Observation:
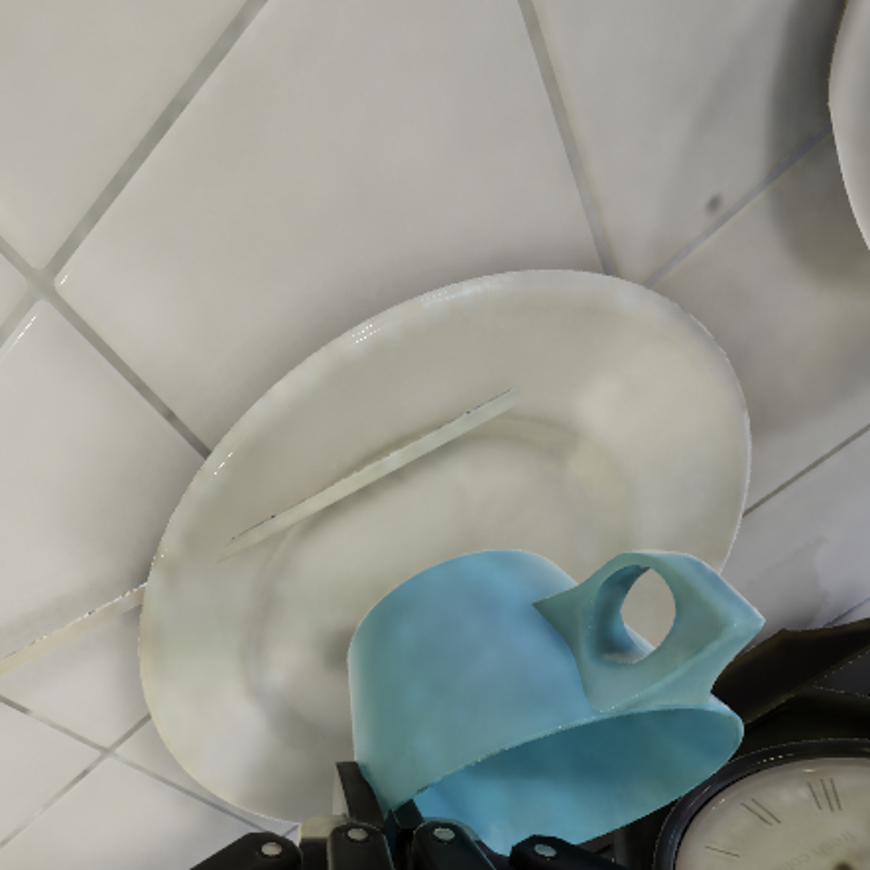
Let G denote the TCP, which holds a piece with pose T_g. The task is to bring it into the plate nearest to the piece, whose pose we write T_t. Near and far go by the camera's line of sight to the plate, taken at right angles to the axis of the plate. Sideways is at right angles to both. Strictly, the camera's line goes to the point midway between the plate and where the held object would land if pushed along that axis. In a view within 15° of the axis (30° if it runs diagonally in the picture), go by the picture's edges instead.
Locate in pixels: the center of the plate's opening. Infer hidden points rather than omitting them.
(449, 642)

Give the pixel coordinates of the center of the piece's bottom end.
(451, 629)

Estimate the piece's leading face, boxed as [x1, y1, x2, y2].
[347, 545, 560, 691]

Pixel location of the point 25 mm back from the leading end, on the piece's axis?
(482, 691)

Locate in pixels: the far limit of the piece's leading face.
(486, 671)

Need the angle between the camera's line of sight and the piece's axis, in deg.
56

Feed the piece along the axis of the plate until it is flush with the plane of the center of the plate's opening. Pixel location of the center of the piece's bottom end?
(440, 614)

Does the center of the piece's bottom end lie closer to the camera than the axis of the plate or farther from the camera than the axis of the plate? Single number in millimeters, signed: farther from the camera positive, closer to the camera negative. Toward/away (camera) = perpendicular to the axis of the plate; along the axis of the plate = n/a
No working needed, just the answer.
-13.4

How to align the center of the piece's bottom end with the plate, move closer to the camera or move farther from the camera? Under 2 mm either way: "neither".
farther

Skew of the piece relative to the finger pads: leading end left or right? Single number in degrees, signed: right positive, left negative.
-11

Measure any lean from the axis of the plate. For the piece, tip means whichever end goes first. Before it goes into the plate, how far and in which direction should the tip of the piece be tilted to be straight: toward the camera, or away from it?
9° away from the camera

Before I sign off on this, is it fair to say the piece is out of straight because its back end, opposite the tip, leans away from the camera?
Yes

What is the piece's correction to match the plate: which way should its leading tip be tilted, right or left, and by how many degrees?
Left, 9 degrees

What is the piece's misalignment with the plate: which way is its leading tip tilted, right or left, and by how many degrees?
Right, 9 degrees
